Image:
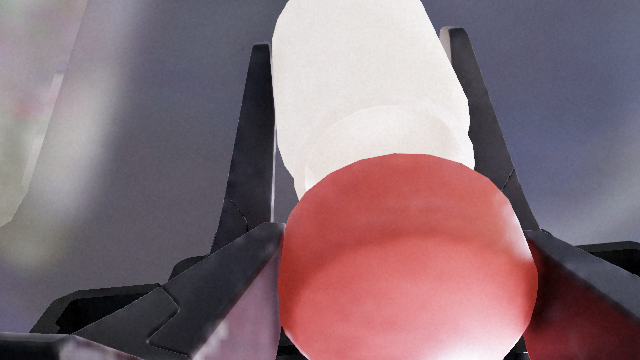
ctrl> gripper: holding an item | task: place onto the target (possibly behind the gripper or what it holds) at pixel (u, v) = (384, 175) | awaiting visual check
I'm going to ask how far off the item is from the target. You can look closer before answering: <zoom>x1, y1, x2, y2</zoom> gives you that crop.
<zoom>230, 20, 570, 360</zoom>
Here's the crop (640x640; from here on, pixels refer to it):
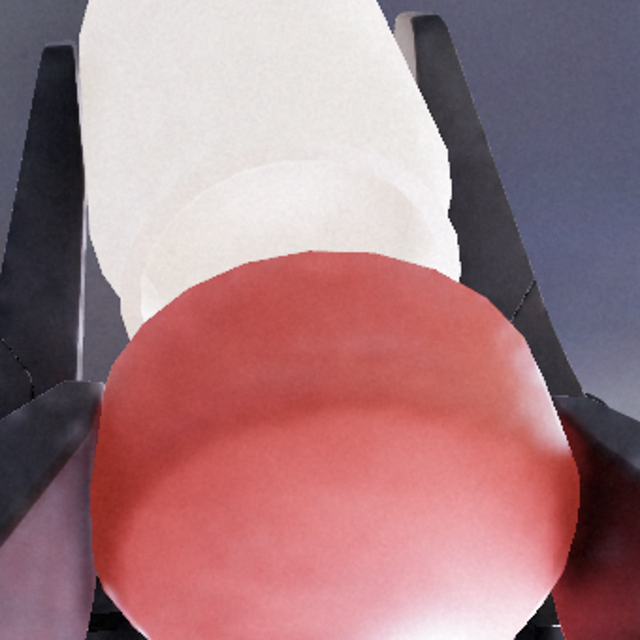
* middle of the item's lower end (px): [319, 441]
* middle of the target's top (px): [290, 292]
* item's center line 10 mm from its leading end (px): [327, 516]
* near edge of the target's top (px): [254, 146]
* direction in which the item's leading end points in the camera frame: [0.03, -0.56, 0.83]
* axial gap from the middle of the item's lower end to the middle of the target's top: 14 mm
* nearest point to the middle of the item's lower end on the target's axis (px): [313, 381]
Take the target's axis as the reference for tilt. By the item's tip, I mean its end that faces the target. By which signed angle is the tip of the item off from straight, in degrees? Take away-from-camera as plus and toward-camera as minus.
+4°
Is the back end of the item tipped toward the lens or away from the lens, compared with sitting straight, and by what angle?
Toward the lens, 4°
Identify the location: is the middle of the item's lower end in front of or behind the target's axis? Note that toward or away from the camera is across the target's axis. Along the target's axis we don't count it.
behind
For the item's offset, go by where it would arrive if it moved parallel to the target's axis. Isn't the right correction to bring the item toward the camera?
Yes
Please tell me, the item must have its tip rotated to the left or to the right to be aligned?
To the left.
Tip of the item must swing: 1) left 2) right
1
